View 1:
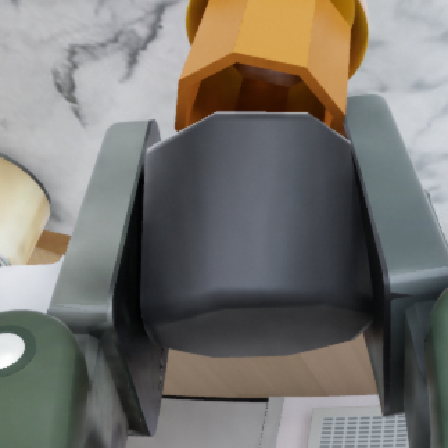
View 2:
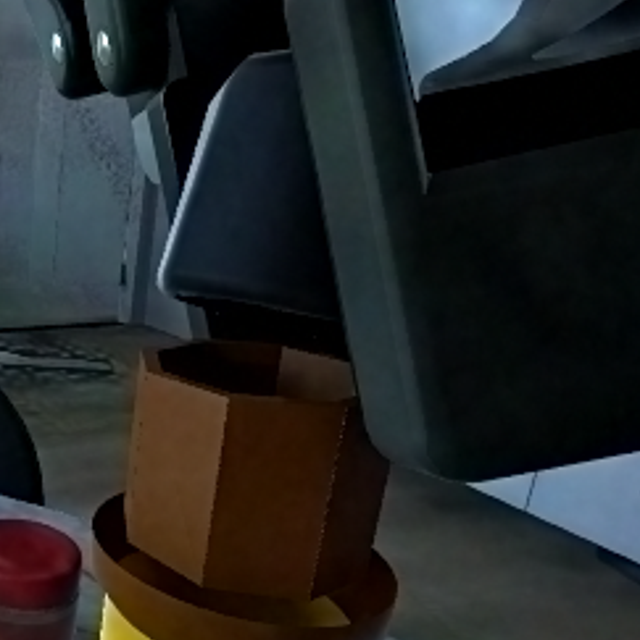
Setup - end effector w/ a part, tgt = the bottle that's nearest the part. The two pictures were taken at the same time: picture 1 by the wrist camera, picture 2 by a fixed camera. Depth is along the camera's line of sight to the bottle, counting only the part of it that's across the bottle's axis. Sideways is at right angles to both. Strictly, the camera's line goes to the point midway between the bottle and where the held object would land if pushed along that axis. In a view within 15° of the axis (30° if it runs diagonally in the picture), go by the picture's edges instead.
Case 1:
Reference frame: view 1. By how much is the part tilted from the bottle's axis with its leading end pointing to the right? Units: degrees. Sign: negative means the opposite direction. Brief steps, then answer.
Leading end at [251, 163]
20 mm back along its center line: [260, 323]
If it were straight, that would be at [218, 304]
The difference has a component of 46.2 px to the right
At about 9.55 px/mm, that's 46.2 / 9.55 = 4.8 mm
Its rear end leans asin(4.8 / 20) = 14° that way, so its leading end points to the left
Final answer: -14
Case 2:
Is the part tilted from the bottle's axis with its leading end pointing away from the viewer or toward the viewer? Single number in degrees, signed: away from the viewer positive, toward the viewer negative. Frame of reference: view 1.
-11
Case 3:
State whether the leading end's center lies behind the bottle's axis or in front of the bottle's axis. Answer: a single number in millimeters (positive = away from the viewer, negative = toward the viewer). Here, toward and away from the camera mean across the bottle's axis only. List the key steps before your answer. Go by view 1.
View 1: leading end at [251, 163], bottle at [256, 122]
View 2: leading end at [302, 325], bottle at [260, 367]
Let g be the gap along the axis, d the offset away from view 1's camera, and s the offset to the right in view 1
s ≈ 0.5 mm
In view 1 it looks 5.0 mm out along the axis: 0.7 g + 0.71 d = 5.0
In view 2 it looks 2.7 mm across the axis (right is positive): 0.98 d - 0.21 s = 2.7
Solving: g = 4.2 mm, d = 2.9 mm
Final answer: +2.9
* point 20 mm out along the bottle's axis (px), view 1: [225, 256]
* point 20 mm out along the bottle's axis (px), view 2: [295, 148]
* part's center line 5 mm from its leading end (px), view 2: [319, 272]
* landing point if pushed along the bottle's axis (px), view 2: [294, 369]
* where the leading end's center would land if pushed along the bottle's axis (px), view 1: [256, 139]
